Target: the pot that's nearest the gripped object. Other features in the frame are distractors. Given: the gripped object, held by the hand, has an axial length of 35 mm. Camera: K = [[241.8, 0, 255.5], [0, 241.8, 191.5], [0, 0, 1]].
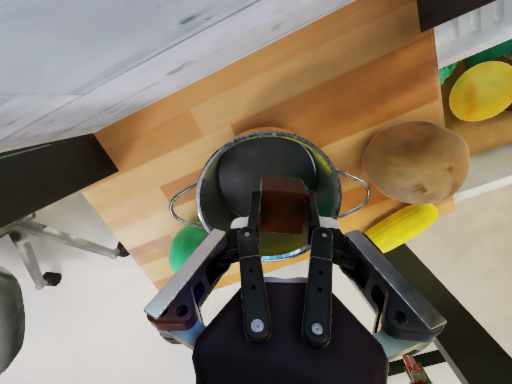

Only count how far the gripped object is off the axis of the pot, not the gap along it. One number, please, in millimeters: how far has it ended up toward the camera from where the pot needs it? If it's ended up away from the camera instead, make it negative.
+8 mm

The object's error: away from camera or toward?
Toward the camera.

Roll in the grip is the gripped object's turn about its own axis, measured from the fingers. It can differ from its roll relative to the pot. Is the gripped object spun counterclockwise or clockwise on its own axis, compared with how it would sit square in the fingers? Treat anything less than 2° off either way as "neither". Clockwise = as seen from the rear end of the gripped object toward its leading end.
Clockwise

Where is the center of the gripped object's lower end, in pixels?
(279, 194)

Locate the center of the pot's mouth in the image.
(268, 204)

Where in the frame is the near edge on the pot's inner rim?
(259, 136)

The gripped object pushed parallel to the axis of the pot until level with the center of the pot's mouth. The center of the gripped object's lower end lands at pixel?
(279, 194)

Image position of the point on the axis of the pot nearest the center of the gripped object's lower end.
(268, 204)

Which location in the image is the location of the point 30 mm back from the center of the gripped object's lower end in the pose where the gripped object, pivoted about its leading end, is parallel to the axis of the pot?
(282, 211)
